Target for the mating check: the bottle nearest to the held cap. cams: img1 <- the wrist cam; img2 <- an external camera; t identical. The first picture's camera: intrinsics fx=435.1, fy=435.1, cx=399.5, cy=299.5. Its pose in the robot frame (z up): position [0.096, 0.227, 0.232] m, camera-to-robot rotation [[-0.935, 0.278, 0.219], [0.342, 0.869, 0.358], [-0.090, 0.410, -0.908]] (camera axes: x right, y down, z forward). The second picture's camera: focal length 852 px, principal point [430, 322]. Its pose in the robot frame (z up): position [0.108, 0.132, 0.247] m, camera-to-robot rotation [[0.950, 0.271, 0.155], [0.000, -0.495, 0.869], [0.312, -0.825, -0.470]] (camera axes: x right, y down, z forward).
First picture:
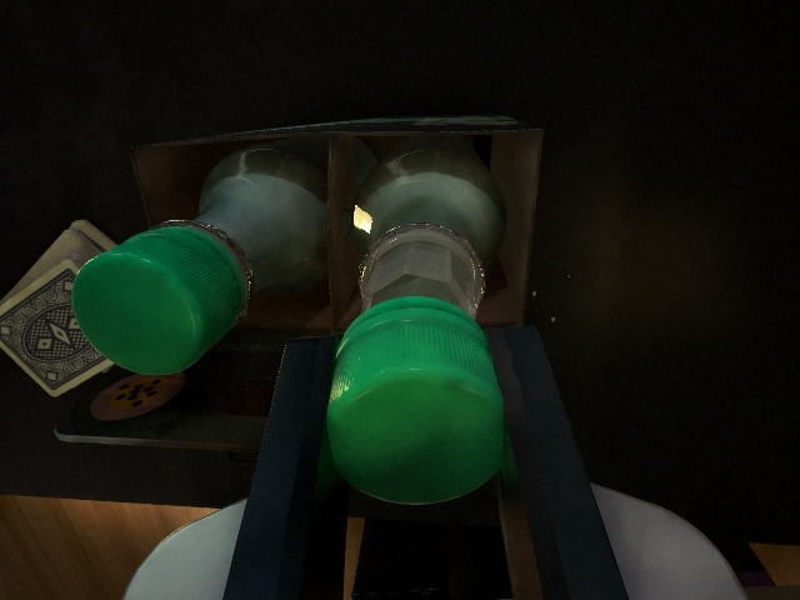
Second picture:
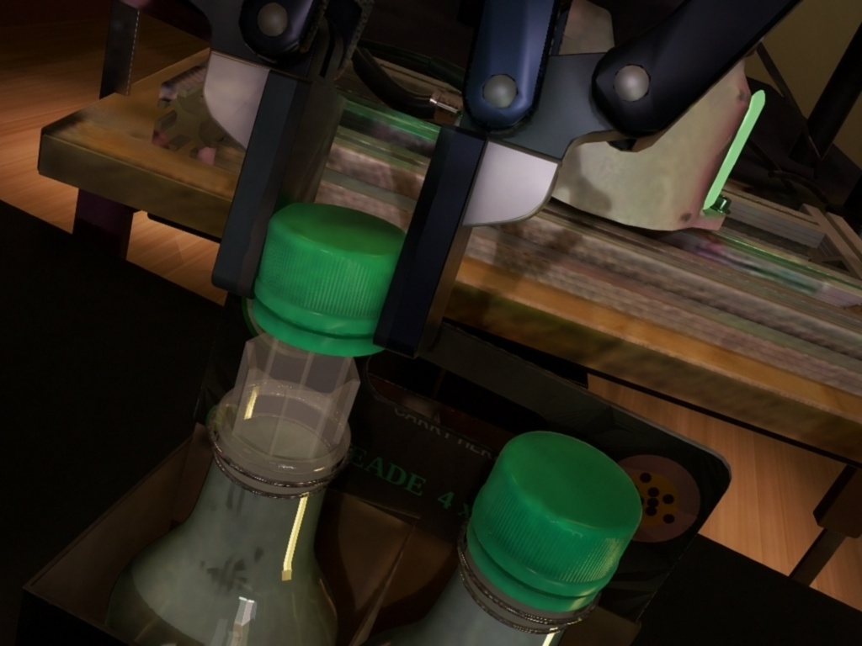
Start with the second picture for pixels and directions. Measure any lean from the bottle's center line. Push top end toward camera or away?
toward

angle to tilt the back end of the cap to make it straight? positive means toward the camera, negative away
+6°

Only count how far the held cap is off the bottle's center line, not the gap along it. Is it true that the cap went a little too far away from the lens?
Yes

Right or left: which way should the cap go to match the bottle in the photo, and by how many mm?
Left, 1.4 mm

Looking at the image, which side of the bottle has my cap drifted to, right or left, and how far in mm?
Right, 1.4 mm

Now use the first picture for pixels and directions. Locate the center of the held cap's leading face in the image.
[413, 361]

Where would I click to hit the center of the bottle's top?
[416, 321]

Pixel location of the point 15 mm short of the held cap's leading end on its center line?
[417, 428]

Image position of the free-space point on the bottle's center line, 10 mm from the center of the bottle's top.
[412, 350]

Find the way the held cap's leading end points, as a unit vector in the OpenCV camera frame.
[-0.01, -0.49, 0.87]

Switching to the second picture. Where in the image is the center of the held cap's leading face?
[323, 322]

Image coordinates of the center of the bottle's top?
[303, 361]

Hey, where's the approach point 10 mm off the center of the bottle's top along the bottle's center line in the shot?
[317, 314]

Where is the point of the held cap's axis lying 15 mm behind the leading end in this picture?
[341, 244]

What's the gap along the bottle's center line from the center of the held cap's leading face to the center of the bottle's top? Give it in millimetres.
6.4 mm

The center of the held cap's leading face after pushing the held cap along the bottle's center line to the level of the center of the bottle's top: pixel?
[314, 352]

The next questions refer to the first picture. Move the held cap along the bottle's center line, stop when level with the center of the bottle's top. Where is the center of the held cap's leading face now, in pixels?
[415, 342]
